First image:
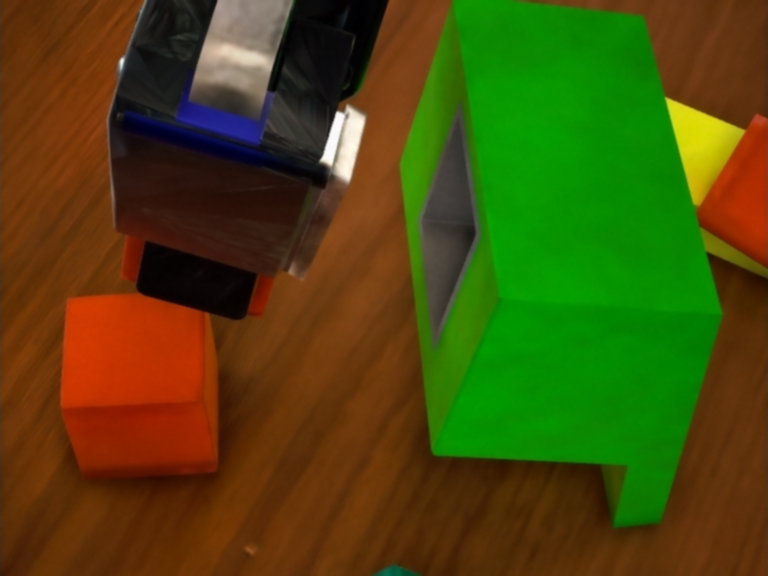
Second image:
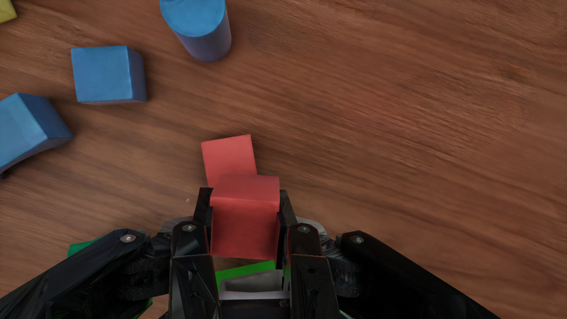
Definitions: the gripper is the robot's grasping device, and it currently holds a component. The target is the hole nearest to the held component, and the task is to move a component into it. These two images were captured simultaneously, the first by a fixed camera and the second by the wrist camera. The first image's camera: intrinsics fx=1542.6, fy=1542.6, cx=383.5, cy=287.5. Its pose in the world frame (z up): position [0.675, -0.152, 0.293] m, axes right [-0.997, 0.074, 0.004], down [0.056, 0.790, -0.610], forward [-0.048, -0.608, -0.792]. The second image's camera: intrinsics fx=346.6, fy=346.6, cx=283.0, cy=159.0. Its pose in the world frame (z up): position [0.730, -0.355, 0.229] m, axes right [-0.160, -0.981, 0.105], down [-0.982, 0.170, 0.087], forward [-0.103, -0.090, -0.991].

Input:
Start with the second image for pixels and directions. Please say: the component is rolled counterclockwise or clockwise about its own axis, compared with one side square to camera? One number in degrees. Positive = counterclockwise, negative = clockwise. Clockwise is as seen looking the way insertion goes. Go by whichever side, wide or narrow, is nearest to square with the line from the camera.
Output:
-3

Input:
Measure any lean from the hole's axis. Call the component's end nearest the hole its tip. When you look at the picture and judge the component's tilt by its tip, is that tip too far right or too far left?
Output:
The tip is too far left.

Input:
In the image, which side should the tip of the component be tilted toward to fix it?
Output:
Right

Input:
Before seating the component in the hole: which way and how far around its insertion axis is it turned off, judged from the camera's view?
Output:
clockwise 7°

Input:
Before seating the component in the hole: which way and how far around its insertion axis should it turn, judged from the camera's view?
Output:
counterclockwise 7°

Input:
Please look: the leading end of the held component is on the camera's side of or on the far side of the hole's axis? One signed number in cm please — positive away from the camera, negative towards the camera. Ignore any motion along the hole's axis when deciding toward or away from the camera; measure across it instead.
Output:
0.2
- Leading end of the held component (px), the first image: (290, 219)
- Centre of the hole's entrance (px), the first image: (446, 227)
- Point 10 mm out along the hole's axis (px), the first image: (397, 222)
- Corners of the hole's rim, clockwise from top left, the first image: (458, 115), (476, 234), (435, 336), (421, 220)
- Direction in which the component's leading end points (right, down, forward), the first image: [0.96, 0.27, 0.09]
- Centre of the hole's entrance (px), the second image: (254, 295)
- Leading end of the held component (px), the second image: (243, 240)
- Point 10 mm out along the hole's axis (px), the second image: (250, 278)
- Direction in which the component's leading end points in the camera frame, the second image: [-0.09, 0.95, 0.31]
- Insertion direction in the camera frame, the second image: [0.13, 0.94, 0.31]
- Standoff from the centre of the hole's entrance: 3.1 cm
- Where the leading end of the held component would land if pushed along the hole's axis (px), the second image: (254, 293)
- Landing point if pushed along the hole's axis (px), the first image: (444, 231)

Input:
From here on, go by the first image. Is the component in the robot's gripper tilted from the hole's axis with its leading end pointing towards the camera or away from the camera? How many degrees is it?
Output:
Towards, 7°

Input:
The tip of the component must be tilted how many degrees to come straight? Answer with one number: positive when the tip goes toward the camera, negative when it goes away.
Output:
-7°
